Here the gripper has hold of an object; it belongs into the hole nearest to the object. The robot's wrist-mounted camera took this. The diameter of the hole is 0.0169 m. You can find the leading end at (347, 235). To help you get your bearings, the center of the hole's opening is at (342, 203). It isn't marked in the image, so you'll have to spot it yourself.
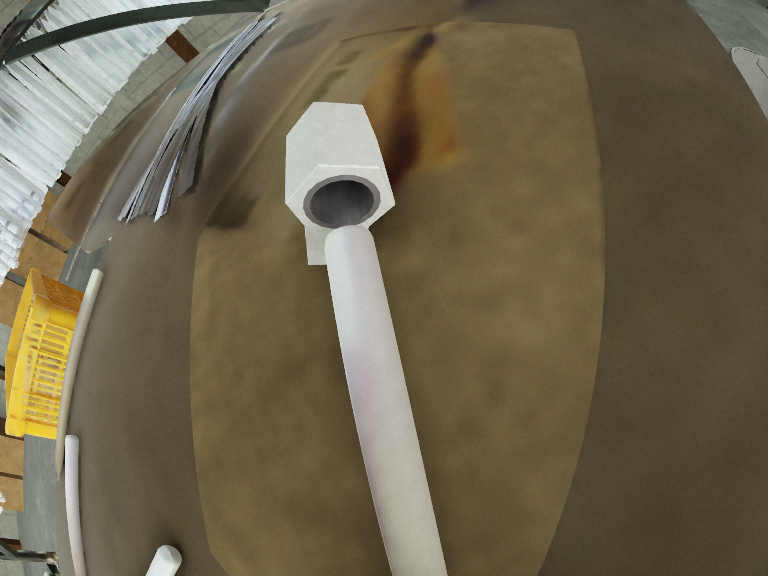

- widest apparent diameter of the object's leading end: 47 px
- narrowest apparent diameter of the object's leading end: 25 px
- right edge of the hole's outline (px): (374, 199)
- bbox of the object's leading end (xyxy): [324, 221, 370, 247]
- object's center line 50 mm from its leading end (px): (391, 452)
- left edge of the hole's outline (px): (309, 209)
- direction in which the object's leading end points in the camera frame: [-0.21, -0.90, 0.37]
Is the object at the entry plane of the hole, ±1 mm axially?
no
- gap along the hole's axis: 11.1 mm
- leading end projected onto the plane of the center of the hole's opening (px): (342, 202)
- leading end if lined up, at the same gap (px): (347, 237)
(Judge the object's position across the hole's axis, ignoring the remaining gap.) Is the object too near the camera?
Yes
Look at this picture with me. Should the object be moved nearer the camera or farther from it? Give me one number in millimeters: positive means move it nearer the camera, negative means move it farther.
-0.6 mm
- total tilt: 5°
